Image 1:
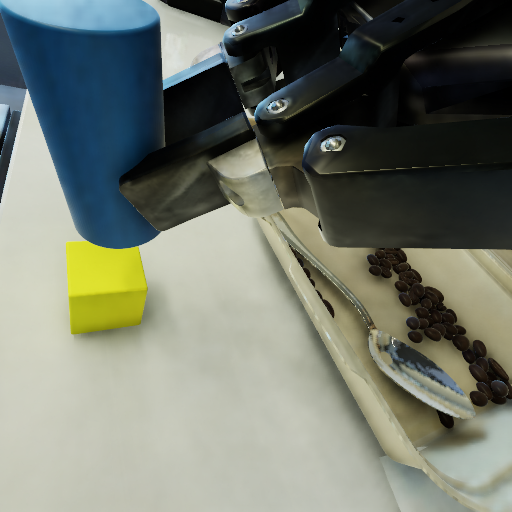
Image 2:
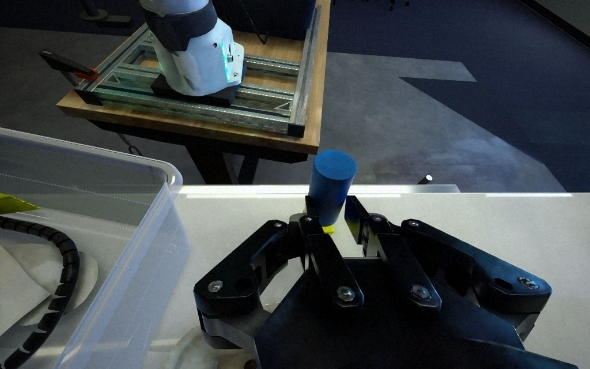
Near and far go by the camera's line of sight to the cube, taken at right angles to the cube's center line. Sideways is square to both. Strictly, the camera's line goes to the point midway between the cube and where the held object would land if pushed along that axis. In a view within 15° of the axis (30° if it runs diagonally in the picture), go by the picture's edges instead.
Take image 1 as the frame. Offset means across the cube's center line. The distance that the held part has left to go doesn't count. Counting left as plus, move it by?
4.3 mm
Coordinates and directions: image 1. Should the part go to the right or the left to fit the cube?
It should go to the left.
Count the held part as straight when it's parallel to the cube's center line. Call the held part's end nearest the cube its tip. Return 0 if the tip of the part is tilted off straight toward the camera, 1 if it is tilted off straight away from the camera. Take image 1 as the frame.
1
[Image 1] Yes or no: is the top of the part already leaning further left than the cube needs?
yes
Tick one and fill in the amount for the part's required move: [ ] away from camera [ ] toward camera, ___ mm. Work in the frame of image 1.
Away from camera, 3.0 mm
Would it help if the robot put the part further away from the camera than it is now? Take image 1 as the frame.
Yes
